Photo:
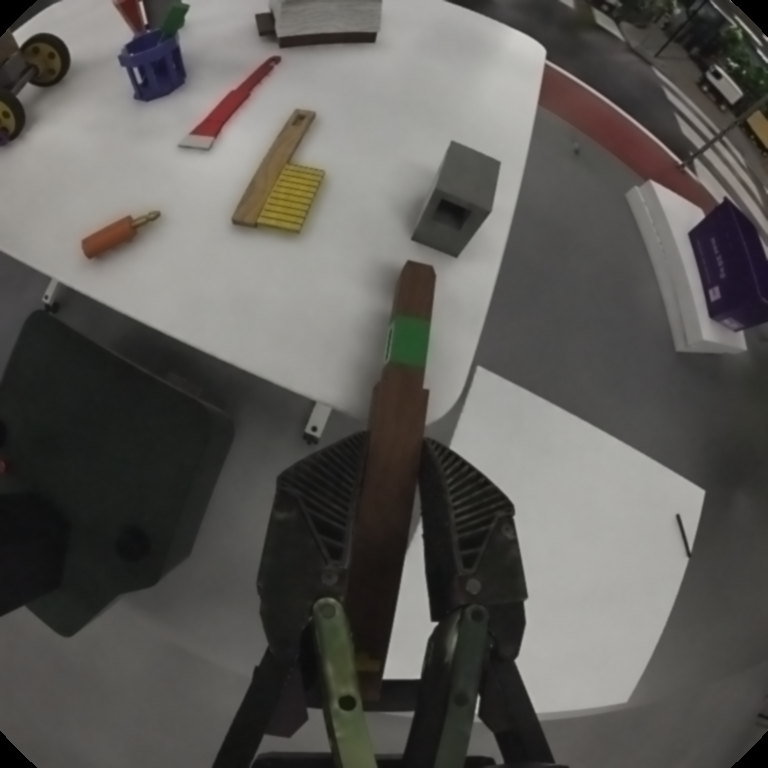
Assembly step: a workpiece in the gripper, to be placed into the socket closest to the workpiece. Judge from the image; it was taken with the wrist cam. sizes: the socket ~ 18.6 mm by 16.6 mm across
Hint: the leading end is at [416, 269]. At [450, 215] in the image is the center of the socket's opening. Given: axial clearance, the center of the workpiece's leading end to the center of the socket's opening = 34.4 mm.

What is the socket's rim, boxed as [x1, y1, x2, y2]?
[430, 198, 472, 230]
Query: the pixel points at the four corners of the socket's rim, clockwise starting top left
[441, 198], [472, 211], [459, 230], [430, 219]
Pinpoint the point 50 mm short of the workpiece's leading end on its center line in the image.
[403, 366]
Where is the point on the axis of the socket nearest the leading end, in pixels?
[436, 266]
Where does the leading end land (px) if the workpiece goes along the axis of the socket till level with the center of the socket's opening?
[432, 219]
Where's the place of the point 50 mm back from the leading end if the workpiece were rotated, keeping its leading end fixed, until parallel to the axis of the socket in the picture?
[386, 361]
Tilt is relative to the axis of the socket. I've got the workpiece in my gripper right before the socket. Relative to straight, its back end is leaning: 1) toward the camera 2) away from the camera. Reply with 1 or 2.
2
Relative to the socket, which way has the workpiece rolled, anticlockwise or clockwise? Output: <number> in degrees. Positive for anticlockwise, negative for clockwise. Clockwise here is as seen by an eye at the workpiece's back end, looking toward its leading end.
1
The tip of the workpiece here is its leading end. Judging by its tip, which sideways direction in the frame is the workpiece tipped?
Left
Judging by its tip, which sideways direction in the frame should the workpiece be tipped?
Right
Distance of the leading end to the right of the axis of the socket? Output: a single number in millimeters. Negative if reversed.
-8.5
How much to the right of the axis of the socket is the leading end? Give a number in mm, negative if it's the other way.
-8.5
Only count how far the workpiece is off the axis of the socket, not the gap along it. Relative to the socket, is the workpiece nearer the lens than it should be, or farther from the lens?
Farther
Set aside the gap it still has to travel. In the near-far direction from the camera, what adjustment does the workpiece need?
Move it nearer the camera.
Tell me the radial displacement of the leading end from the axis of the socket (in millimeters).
11.5 mm
